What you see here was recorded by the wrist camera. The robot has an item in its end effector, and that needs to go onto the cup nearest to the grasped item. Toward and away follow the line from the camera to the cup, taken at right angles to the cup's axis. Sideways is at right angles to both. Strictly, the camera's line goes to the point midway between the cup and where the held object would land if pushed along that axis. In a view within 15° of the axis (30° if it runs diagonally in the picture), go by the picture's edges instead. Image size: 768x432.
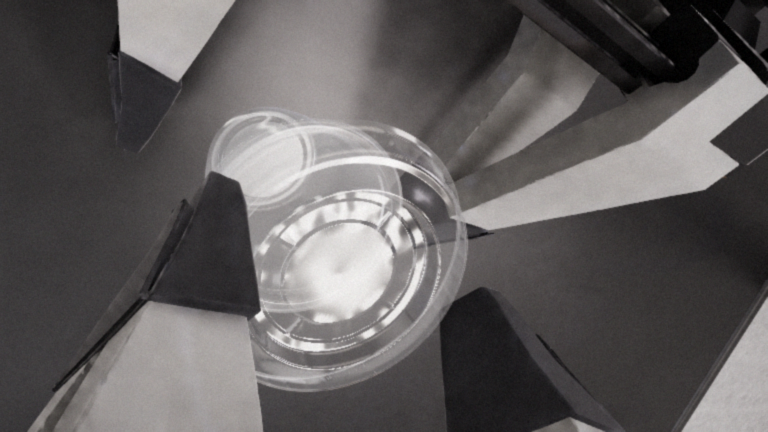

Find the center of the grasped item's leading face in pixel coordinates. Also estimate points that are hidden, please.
x=330, y=258
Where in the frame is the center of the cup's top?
x=306, y=223
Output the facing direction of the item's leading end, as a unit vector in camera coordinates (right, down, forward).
[-0.38, -0.44, 0.81]
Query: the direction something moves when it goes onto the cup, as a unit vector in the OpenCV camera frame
[-0.39, -0.44, 0.81]
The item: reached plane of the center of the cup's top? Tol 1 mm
No
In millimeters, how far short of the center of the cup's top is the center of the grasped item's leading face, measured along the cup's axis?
26.8 mm
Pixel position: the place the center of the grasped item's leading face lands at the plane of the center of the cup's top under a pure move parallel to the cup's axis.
x=285, y=191
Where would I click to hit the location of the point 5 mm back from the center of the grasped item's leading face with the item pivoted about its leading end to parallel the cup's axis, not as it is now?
x=341, y=274
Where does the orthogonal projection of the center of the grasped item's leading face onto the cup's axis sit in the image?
x=352, y=294
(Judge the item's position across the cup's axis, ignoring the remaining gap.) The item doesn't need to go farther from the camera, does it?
Yes, it does.
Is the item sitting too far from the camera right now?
No
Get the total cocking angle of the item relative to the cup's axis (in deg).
1
